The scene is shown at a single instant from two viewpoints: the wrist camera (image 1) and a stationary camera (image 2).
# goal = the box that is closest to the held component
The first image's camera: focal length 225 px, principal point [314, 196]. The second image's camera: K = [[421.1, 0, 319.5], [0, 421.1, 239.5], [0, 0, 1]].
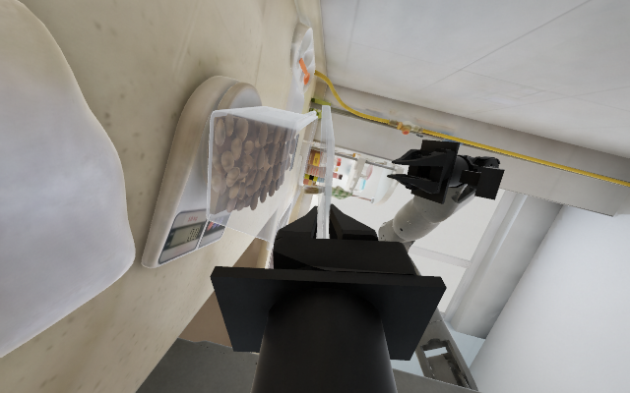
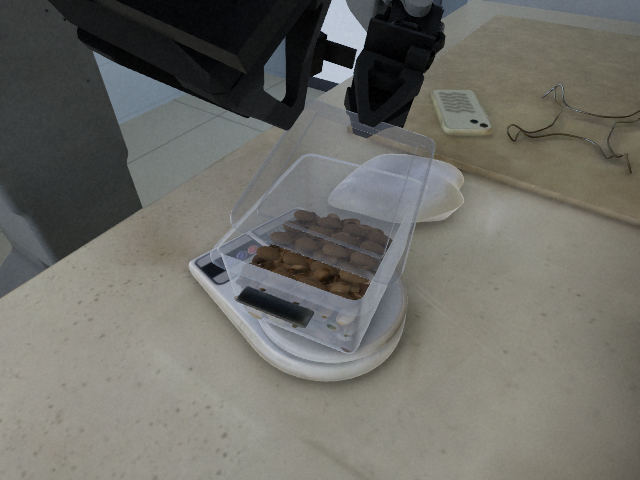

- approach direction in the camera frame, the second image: [0.00, 0.74, 0.68]

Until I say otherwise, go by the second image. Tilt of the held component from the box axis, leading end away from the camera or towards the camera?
away

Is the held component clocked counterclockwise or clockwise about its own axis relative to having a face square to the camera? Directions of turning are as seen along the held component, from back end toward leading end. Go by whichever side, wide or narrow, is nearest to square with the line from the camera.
clockwise

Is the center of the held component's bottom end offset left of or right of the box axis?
right

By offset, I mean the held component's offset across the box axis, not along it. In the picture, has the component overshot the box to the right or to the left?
It has overshot to the right.

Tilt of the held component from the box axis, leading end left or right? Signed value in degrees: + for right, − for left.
-9

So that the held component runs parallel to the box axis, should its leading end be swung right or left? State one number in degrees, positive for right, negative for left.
9
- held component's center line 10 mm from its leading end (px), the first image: [328, 174]

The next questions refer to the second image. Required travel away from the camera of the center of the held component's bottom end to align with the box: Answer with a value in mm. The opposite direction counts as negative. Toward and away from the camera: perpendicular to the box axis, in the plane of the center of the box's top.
-10.2

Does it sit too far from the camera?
Yes.
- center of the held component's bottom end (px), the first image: [319, 174]

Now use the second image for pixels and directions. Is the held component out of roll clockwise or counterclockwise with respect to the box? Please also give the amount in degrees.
counterclockwise, 7 degrees

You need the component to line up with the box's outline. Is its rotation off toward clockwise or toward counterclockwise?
It's off toward counterclockwise.
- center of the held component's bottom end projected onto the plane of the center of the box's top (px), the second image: [342, 205]
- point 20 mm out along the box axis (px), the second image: [328, 193]
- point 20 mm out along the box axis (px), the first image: [315, 175]
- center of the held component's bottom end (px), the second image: [343, 182]
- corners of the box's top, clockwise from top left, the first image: [298, 128], [318, 115], [300, 190], [273, 250]
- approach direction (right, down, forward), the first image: [-0.97, -0.26, 0.01]
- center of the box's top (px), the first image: [300, 170]
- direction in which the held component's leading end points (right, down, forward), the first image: [-1.00, -0.04, 0.02]
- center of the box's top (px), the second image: [328, 213]
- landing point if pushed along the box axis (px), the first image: [299, 169]

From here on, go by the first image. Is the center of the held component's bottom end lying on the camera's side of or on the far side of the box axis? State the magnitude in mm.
camera's side, 15.3 mm

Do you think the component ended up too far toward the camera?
Yes

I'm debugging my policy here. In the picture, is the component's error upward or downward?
Upward
